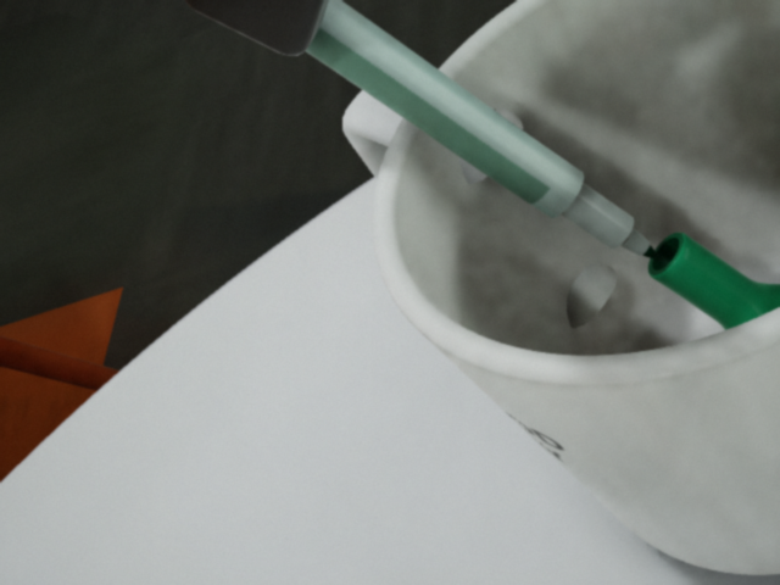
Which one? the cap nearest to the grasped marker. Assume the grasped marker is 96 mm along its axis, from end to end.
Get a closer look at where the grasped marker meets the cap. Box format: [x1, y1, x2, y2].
[500, 170, 730, 400]
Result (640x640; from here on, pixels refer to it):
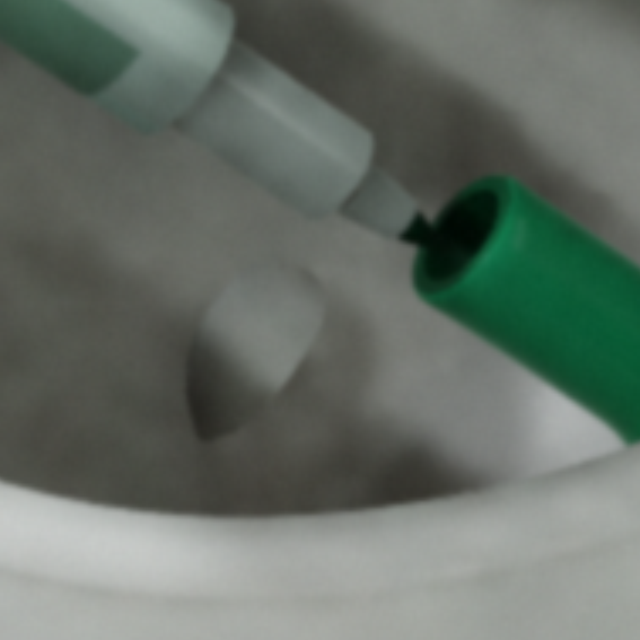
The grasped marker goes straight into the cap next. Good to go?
No. Shift the grasped marker 1 mm toward the top of the picture and 4 mm further from the camera. Then guide it straight in.
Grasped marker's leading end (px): x=434, y=243
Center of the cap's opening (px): x=460, y=235
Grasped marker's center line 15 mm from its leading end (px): x=260, y=123
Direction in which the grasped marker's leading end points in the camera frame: [0.82, 0.51, 0.27]
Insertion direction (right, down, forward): [0.82, 0.51, 0.27]
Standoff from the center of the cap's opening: 3 mm
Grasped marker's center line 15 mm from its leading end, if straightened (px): x=259, y=123
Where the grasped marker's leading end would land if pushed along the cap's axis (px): x=471, y=268
